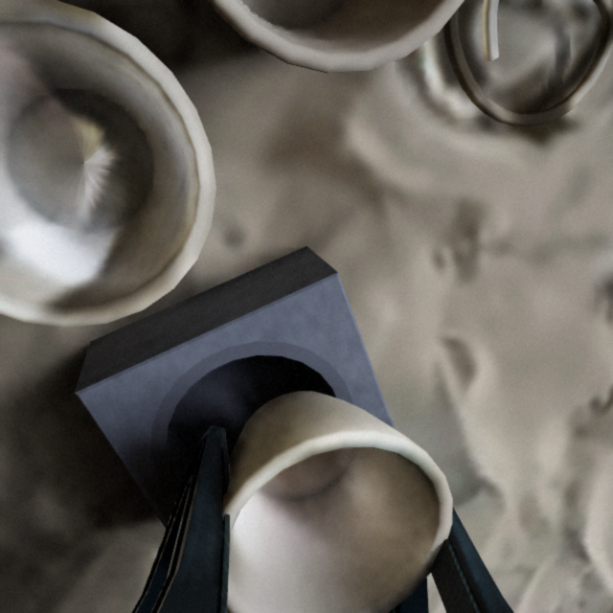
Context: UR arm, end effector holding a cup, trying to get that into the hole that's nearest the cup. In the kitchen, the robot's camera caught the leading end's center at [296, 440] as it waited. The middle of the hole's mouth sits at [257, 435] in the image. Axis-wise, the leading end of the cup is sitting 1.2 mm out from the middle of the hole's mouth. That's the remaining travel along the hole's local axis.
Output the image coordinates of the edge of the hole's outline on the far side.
[282, 500]
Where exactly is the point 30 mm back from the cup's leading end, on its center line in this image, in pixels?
[325, 514]
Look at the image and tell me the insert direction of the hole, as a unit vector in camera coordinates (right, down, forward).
[-0.26, -0.33, 0.91]
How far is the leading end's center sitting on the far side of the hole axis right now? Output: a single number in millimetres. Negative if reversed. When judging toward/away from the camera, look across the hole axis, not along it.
5.6
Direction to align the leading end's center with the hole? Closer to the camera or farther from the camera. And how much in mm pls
Closer, 5.6 mm
